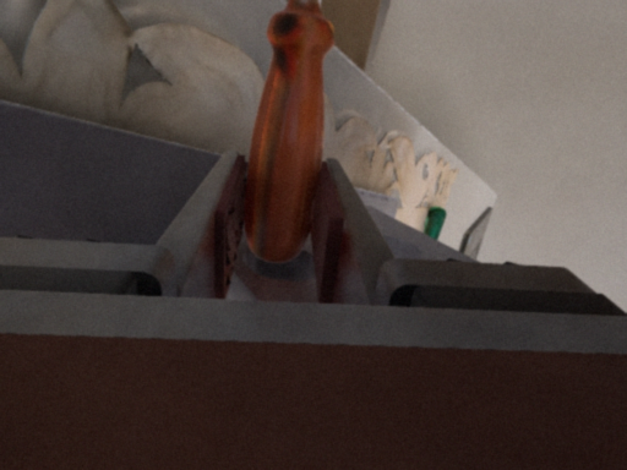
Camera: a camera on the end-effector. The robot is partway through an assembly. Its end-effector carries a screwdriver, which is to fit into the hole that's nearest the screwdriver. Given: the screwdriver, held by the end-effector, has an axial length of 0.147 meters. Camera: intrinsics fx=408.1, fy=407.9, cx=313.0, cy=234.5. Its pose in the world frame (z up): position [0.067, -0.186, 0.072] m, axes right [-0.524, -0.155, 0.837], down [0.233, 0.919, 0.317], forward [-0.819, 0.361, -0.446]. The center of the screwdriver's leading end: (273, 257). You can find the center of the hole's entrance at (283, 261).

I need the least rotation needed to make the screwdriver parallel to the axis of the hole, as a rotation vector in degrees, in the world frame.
[1, 0, -2]
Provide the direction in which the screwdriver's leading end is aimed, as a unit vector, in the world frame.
[-0.04, 1.00, -0.01]
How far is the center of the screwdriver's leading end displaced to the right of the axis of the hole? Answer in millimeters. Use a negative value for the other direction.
-3
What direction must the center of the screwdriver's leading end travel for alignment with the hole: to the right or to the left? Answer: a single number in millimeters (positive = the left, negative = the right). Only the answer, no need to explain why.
-3
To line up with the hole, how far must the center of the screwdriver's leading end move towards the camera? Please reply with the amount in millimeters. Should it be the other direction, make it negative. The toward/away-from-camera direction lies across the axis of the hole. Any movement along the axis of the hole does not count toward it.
2
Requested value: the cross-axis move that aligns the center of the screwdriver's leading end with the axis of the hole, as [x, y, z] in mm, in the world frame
[-0.3, 0.0, 3.6]
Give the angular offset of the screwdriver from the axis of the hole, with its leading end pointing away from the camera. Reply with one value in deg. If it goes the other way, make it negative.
2
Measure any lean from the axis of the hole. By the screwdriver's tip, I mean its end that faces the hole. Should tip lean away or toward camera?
toward
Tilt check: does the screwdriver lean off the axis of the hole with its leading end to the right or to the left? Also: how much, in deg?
1 deg right
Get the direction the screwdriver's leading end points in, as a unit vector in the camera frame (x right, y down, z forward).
[-0.15, 0.91, 0.39]
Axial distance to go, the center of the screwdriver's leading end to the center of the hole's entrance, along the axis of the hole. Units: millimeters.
0 mm
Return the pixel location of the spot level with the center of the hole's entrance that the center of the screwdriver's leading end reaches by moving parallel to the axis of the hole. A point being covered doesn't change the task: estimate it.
(273, 257)
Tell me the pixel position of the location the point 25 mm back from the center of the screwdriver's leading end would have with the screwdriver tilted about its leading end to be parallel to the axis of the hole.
(284, 176)
